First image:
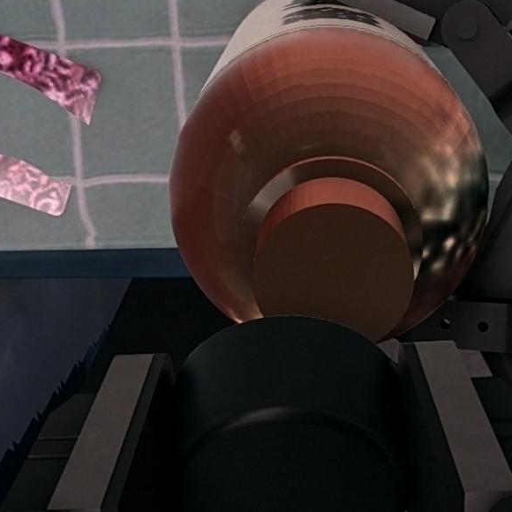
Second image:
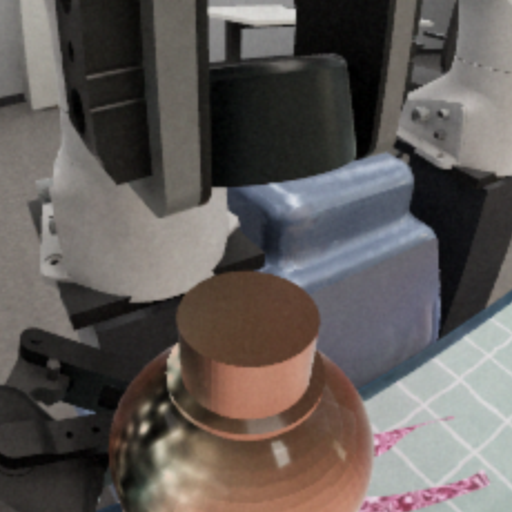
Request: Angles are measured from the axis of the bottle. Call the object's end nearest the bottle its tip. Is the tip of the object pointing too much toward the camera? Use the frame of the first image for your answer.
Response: Yes
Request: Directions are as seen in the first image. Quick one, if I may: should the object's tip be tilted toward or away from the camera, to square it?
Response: Away
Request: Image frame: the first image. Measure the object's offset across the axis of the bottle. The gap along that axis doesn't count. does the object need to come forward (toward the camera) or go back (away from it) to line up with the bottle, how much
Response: forward, 8 mm
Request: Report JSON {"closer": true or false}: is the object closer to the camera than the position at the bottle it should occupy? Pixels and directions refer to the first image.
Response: {"closer": false}
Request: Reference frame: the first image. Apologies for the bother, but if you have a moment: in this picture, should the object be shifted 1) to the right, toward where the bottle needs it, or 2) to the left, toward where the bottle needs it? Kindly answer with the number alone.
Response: 1
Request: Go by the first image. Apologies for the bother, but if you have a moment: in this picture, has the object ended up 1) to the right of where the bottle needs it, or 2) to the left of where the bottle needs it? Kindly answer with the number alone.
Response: 2
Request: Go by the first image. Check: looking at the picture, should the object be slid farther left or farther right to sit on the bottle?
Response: Farther right
